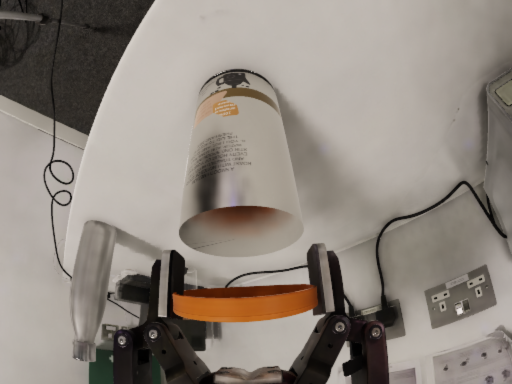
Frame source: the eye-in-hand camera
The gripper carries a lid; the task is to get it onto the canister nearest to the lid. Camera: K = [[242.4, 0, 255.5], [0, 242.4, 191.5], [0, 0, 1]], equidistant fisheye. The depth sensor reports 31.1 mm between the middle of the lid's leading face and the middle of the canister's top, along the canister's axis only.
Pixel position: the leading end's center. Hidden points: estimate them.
(244, 290)

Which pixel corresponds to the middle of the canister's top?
(241, 237)

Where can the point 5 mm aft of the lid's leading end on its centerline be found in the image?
(245, 299)

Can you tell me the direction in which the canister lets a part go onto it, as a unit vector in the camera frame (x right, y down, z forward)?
[-0.07, -0.83, 0.55]

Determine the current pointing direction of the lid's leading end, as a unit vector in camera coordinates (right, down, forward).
[-0.06, -0.94, 0.32]

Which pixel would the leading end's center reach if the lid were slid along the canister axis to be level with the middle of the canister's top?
(241, 238)

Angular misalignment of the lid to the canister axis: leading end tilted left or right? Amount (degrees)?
0°

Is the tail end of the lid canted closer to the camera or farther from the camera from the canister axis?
farther

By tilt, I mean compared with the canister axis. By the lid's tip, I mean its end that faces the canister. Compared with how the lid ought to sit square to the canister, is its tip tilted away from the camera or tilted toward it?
Toward it
